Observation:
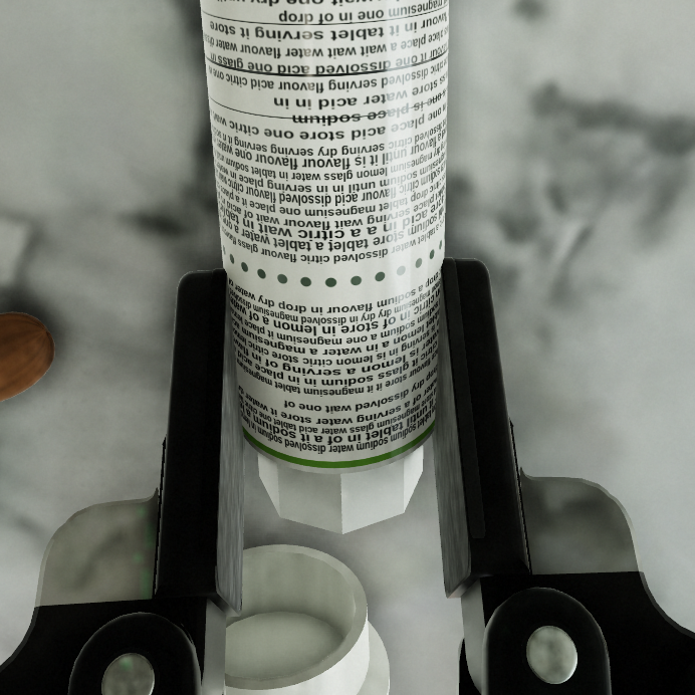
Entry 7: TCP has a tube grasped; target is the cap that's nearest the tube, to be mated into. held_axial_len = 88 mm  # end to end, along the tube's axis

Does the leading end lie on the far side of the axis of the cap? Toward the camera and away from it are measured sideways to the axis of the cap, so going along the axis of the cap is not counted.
yes
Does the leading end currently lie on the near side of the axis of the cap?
no
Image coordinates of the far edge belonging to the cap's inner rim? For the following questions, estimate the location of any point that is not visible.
x=271, y=551
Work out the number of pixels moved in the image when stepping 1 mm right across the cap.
6.8
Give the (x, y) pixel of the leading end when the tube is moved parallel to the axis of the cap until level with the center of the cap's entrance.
x=344, y=589
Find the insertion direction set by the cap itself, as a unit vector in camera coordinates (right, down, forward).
[0.02, 0.97, 0.25]
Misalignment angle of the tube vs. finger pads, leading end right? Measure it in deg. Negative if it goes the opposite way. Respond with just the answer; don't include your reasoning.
+1
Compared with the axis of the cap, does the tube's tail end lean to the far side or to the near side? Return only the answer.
near side
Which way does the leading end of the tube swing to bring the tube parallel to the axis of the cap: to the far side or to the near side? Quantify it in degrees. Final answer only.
near side, 7°
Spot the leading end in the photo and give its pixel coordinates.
x=341, y=473
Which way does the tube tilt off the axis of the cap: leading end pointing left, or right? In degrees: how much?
right, 1°
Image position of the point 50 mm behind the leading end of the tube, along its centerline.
x=330, y=149
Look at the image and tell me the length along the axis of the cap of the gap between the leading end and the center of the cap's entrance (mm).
20 mm
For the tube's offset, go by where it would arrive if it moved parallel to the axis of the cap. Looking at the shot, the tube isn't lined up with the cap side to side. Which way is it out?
Right
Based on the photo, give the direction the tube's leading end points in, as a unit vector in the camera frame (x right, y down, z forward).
[0.02, 0.93, 0.36]
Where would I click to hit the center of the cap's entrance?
x=270, y=609
